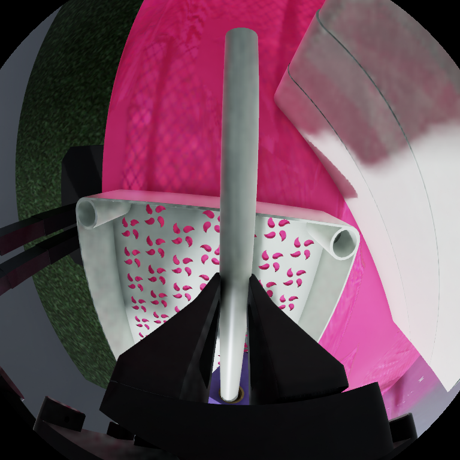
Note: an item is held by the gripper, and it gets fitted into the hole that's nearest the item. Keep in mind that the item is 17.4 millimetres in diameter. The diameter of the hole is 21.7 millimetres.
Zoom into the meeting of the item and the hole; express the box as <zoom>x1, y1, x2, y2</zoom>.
<zoom>210, 340, 310, 440</zoom>
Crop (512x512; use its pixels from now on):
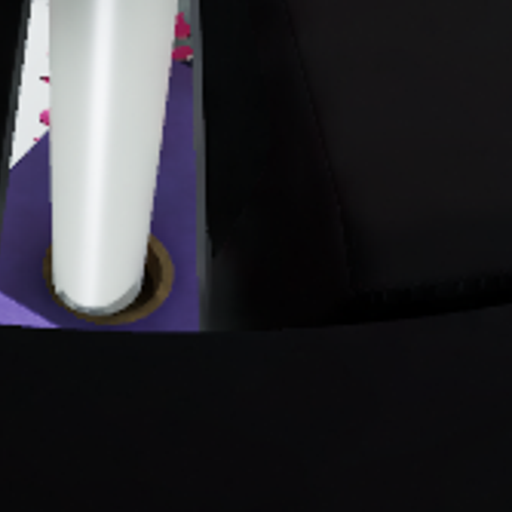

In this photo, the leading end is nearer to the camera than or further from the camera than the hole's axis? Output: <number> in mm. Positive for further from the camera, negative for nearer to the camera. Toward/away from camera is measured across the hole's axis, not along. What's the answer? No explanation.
-3.3

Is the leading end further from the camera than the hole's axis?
No
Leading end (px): [97, 279]
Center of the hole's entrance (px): [108, 270]
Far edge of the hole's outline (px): [119, 229]
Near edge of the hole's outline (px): [96, 313]
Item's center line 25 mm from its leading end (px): [100, 227]
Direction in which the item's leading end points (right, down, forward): [-0.02, 0.96, 0.28]
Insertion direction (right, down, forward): [-0.10, 0.95, 0.29]
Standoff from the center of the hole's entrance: 1.3 mm
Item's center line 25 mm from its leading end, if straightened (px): [111, 228]
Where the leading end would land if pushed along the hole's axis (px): [96, 281]
